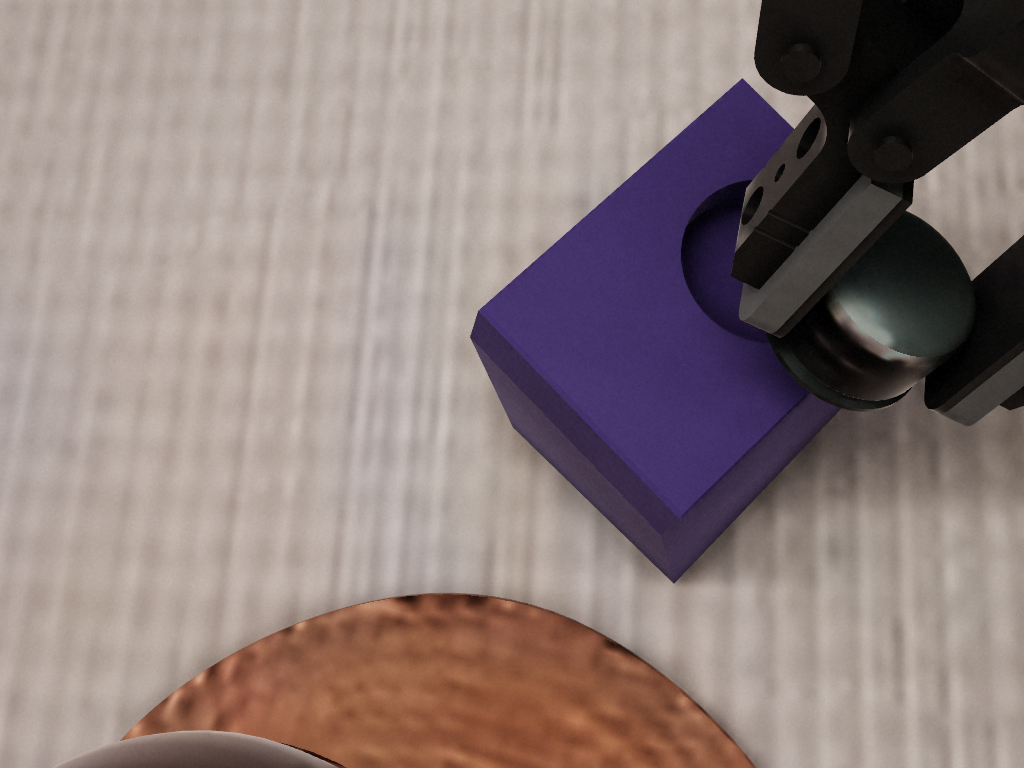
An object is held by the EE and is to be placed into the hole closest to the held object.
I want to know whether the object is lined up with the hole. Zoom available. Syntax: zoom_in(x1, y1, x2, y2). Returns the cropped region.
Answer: zoom_in(444, 20, 1024, 600)
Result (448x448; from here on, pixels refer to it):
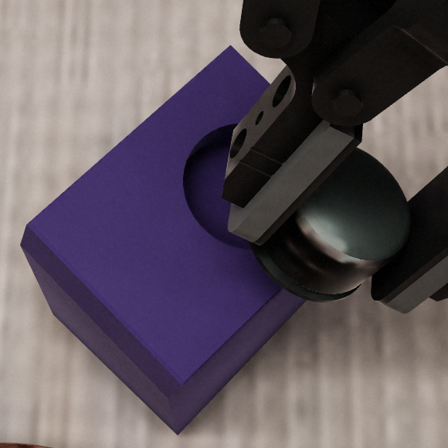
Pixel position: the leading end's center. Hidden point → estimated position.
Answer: (306, 239)
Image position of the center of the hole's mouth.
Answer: (248, 185)
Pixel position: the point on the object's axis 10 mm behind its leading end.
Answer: (332, 217)
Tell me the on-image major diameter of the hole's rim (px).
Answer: 134 px
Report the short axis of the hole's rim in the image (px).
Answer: 122 px
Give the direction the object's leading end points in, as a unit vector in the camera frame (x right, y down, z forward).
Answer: [-0.36, 0.44, 0.82]
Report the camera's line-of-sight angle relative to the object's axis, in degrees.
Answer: 44.3°
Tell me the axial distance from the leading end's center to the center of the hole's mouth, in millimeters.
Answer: 13.2 mm
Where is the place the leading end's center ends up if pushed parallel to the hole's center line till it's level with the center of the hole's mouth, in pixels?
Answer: (287, 257)
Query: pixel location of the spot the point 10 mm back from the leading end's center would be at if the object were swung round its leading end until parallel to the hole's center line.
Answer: (322, 225)
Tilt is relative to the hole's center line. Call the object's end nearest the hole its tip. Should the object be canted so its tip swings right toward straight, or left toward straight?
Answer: Right
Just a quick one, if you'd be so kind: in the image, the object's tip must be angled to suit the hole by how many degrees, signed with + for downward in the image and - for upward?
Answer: -11.7°
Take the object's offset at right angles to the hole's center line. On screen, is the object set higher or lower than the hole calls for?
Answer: lower
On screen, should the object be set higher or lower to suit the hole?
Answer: higher
